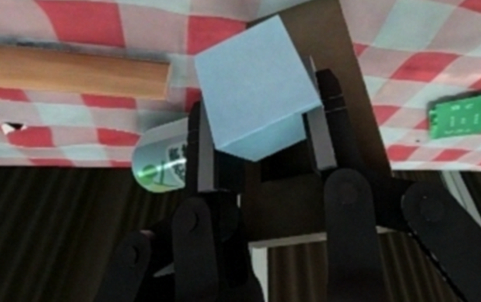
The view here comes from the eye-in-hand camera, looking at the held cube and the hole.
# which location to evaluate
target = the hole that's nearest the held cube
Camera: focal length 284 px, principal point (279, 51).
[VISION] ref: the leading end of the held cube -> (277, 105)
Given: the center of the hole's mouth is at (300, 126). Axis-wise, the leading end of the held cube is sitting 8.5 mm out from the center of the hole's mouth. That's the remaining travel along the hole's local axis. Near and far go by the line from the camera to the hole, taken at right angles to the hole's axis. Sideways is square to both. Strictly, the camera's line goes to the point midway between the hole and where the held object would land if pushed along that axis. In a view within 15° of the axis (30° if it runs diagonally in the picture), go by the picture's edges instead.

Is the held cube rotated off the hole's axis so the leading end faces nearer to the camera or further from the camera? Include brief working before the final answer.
If it were straight, the held cube would be seen about 37° from end-on
It's seen about 23° from end-on
Its tail end leans 37 - 23 = 14° nearer to the camera, so its leading end points further from the camera
So: further
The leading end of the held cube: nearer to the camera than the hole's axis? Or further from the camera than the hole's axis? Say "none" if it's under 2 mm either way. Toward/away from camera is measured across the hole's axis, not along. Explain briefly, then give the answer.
Leading end at (277, 105), hole at (300, 126)
Gap along the axis ≈ 8.5 mm
Pushed straight in, it lands at (285, 114)
Its miss has a component of 19.8 px further from the camera
Scale that way ≈ 1.94 px/mm
Offset = 19.8 / 1.94 = 10.2 mm
So: further
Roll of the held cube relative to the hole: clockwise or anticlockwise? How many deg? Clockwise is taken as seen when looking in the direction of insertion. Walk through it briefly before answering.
Across its leading end, its midline runs from (242, 122) to (314, 88)
Matched to the hole, that would run from (240, 113) to (317, 97)
So it's rolled about 14° anticlockwise
So: 14° anticlockwise
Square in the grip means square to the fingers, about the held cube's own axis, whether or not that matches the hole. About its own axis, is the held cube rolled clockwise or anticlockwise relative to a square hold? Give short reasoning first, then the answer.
Across its leading end, its midline runs from (242, 122) to (314, 88)
Square in the fingers, that would run from (240, 114) to (316, 96)
So it's rolled about 13° anticlockwise
So: anticlockwise
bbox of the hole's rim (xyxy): [259, 77, 355, 183]
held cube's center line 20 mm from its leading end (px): (263, 90)
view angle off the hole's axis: 31°
